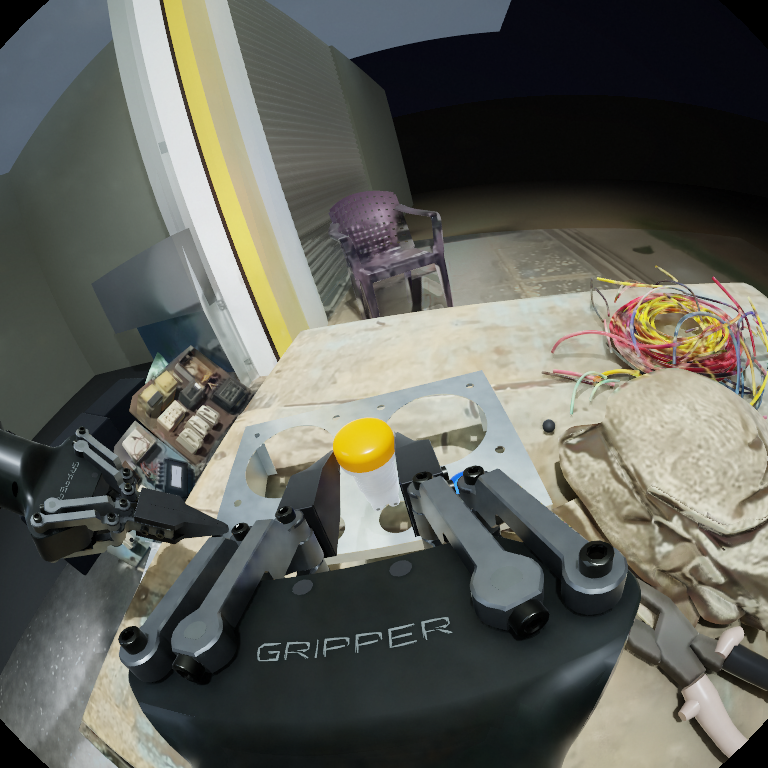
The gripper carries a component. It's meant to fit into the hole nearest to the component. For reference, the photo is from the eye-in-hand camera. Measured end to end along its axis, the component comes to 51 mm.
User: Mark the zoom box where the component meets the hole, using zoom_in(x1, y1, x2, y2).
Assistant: zoom_in(300, 400, 460, 560)
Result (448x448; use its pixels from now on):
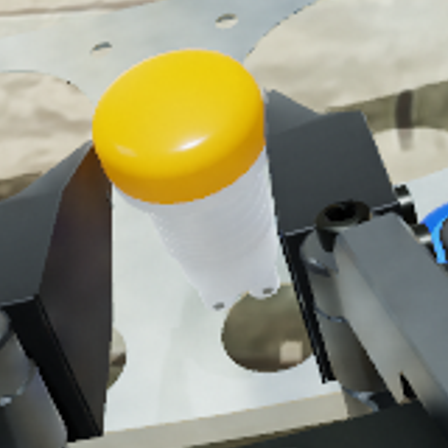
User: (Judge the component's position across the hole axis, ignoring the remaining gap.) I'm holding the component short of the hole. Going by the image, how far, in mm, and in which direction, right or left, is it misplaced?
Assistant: 3.0 mm, left
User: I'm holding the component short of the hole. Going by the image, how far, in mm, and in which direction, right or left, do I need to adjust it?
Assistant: 3.0 mm, right
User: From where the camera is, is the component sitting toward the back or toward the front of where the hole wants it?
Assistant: back
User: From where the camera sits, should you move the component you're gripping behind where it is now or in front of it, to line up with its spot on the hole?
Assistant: In front
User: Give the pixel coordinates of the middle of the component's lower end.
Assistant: (239, 283)
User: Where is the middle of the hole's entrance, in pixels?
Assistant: (274, 326)
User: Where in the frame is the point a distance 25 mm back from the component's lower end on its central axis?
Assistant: (208, 200)
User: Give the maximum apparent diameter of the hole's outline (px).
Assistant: 110 px
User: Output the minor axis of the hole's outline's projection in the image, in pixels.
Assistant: 88 px
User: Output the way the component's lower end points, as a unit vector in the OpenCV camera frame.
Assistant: [0.22, 0.79, 0.57]
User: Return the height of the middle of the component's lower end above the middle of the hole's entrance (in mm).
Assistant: 13.6 mm
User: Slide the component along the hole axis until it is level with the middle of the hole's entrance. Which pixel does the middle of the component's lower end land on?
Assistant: (255, 322)
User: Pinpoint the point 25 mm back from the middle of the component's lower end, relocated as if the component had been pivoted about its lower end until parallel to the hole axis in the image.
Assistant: (205, 199)
